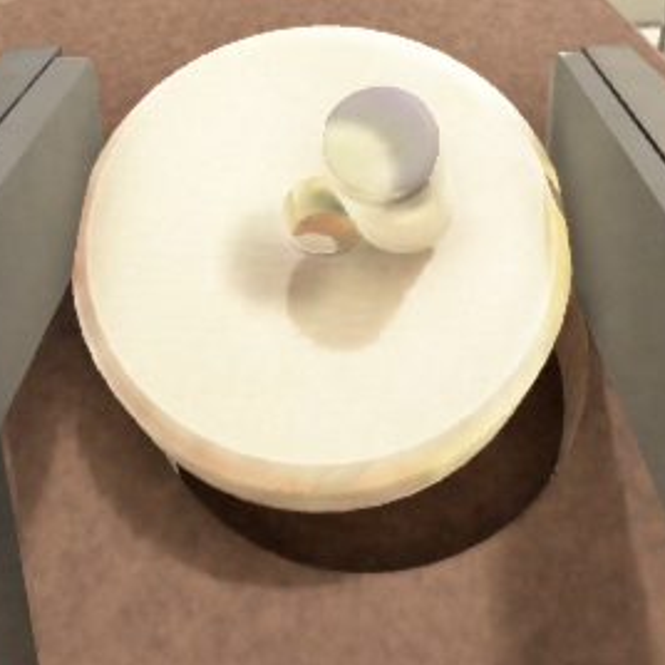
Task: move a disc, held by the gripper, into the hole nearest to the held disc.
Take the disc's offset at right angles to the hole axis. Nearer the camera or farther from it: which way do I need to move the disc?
Nearer the camera.

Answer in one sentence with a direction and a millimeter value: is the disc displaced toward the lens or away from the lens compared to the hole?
It is displaced 3.0 mm away from the lens.

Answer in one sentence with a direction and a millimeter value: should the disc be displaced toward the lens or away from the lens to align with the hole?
It should be displaced 3.0 mm toward the lens.

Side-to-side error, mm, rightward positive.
-3.6 mm

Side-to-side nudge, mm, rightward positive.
3.6 mm

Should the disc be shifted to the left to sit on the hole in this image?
No

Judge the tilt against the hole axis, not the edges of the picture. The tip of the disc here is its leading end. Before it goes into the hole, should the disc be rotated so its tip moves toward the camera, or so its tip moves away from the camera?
It should be rotated so its tip moves toward the camera.

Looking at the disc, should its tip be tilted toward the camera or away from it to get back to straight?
toward
